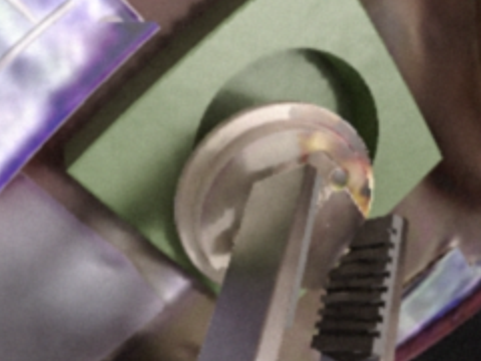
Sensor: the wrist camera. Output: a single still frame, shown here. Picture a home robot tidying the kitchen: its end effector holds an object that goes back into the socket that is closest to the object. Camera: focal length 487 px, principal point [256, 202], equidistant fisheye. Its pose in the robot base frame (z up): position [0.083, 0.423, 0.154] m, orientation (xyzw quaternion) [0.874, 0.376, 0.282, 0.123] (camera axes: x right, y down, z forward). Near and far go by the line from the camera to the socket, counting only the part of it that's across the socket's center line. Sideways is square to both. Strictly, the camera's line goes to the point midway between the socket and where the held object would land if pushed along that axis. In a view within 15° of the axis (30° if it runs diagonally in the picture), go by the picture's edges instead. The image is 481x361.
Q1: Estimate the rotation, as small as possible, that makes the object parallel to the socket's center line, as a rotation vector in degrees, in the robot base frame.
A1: [-4, 5, 0]
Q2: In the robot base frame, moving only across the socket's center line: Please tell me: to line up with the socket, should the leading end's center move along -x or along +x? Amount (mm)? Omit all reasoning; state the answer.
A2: -x, 4.4 mm
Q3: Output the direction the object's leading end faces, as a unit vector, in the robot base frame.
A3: [0.08, 0.06, -0.99]
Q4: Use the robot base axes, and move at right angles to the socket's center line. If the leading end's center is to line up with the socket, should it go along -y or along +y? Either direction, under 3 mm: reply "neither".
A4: +y
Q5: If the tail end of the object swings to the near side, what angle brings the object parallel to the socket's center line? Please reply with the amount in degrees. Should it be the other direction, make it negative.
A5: -5
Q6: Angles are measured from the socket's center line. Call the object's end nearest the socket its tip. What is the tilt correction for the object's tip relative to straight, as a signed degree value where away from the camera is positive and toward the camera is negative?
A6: -5°
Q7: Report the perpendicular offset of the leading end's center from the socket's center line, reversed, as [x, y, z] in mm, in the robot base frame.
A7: [-4.4, 15.1, 0.0]
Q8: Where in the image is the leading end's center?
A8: [276, 200]
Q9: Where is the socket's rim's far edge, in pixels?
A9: [349, 205]
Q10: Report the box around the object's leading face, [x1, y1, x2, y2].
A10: [174, 100, 367, 286]
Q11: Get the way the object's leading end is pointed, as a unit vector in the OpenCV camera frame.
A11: [-0.31, -0.42, 0.85]
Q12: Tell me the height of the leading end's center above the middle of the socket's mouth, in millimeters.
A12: 7.0 mm
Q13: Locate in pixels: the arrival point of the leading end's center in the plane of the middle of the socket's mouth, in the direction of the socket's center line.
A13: [267, 191]
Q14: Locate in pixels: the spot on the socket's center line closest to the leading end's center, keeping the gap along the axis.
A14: [303, 160]
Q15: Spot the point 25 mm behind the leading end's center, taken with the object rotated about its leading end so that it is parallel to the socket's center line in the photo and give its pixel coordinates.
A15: [314, 237]
